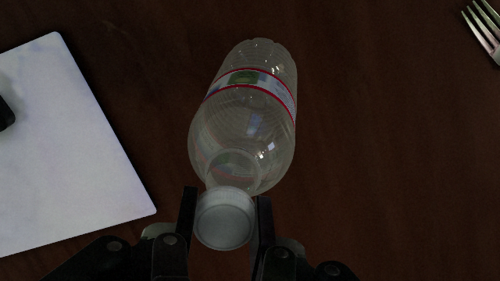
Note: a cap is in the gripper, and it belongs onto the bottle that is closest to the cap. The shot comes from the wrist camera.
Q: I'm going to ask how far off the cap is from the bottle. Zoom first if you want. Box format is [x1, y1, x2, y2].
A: [170, 130, 280, 240]
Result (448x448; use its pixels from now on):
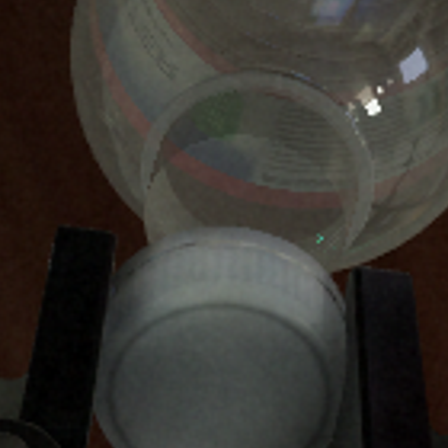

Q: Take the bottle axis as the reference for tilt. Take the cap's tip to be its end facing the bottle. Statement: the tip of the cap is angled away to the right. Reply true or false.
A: false

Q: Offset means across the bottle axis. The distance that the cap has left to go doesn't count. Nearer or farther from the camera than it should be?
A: farther

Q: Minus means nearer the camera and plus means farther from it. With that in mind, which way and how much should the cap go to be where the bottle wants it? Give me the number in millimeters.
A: -4 mm
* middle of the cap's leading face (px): (222, 333)
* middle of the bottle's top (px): (244, 224)
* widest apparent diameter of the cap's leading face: 256 px
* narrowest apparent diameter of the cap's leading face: 211 px
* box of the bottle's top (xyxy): [143, 134, 346, 311]
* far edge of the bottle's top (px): (222, 308)
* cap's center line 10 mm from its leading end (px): (220, 387)
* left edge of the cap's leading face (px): (96, 310)
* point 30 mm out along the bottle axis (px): (205, 372)
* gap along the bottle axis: 0.017 m
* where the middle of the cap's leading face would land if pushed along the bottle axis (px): (243, 254)
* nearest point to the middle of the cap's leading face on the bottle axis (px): (223, 302)
